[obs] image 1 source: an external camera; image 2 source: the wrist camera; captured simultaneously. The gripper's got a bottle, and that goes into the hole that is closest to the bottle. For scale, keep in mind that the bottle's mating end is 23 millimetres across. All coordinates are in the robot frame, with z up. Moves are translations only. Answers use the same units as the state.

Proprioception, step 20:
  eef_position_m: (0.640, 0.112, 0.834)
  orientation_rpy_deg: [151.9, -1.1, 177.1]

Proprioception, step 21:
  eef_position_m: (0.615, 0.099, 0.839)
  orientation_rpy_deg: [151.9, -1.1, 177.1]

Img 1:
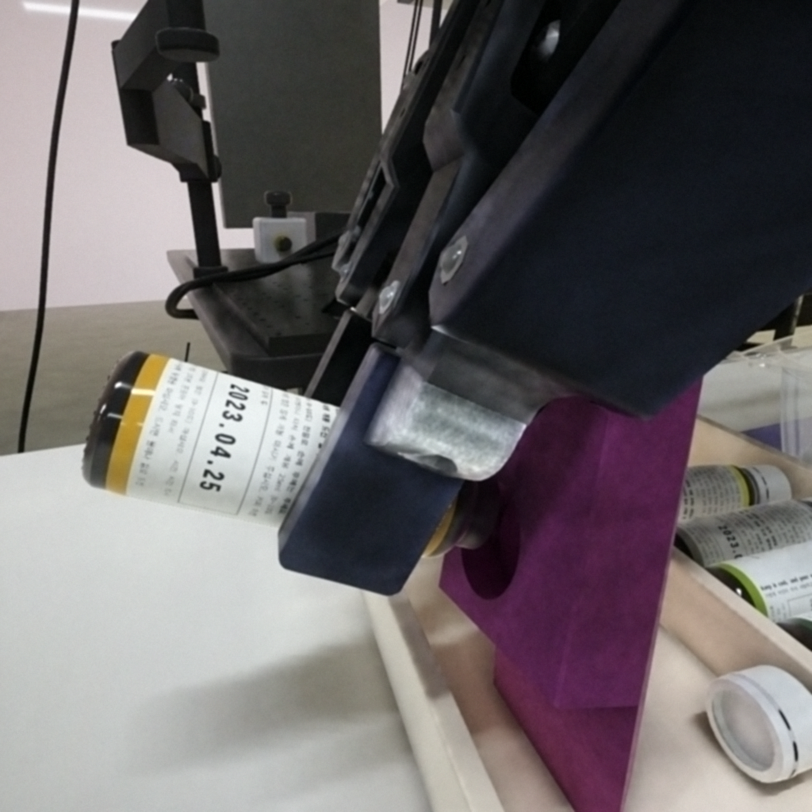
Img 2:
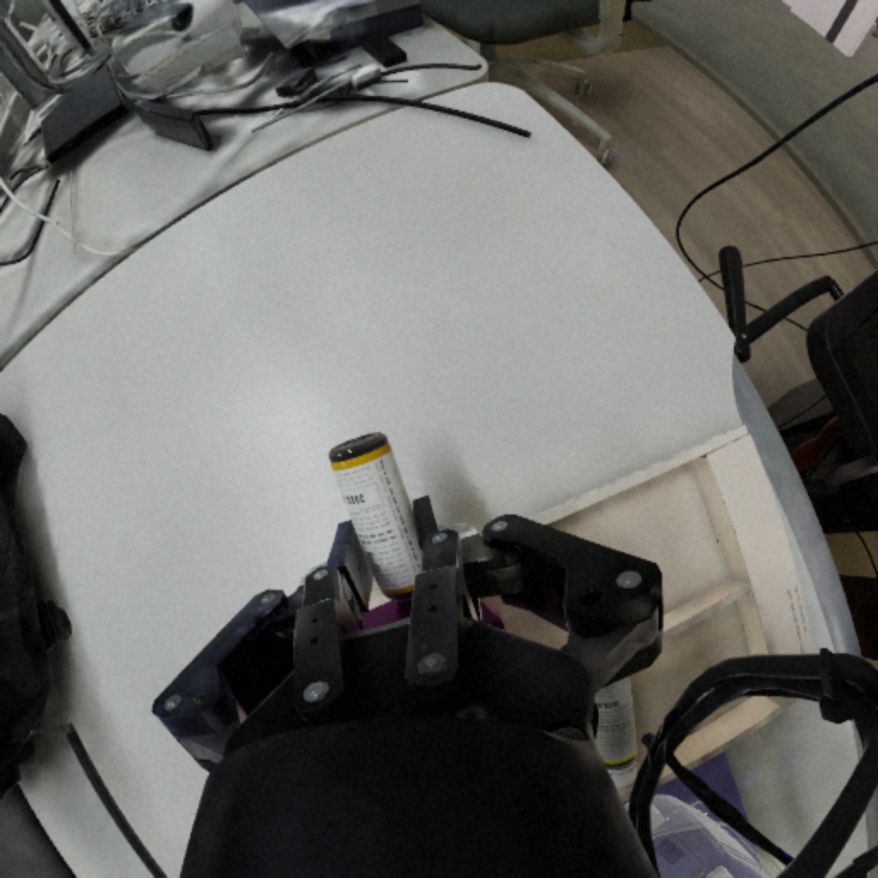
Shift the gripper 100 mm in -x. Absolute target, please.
(0.515, 0.099, 0.839)
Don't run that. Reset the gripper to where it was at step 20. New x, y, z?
(0.640, 0.112, 0.834)
